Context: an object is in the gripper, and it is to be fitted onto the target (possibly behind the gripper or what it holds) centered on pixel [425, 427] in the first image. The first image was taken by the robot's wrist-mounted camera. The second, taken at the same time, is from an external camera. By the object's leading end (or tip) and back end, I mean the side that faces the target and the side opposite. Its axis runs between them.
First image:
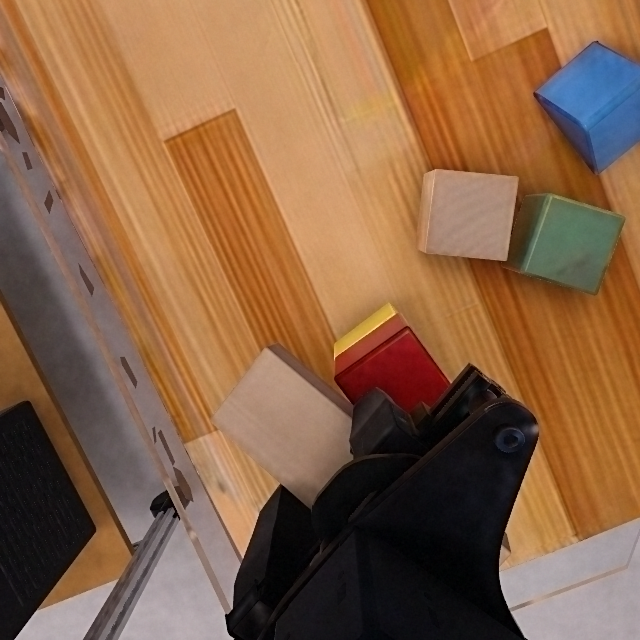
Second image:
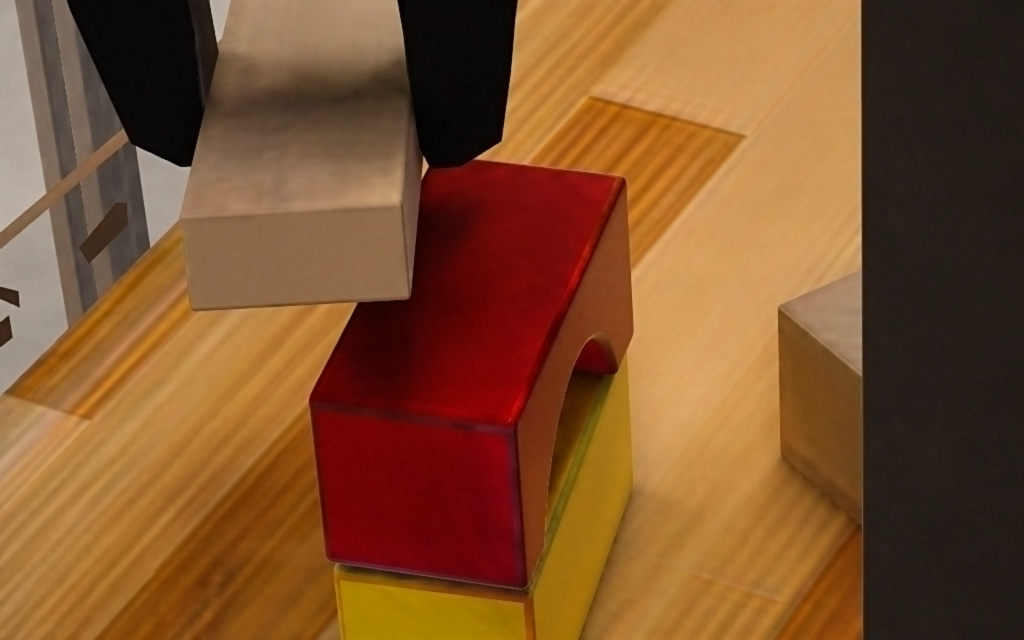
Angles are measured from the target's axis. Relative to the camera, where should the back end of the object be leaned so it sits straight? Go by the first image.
Away from the camera
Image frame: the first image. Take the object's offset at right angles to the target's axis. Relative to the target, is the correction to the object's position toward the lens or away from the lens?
Toward the lens
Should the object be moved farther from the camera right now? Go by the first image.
No
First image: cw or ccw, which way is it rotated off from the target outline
ccw
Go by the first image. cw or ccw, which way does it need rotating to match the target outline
cw
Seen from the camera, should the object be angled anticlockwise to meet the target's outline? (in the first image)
No
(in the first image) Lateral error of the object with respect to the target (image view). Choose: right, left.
Left
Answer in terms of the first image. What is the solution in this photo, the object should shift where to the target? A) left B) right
B
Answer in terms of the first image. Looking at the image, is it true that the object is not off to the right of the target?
Yes
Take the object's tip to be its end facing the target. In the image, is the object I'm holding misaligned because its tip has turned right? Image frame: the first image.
Yes
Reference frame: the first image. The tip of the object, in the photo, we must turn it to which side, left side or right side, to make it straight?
left
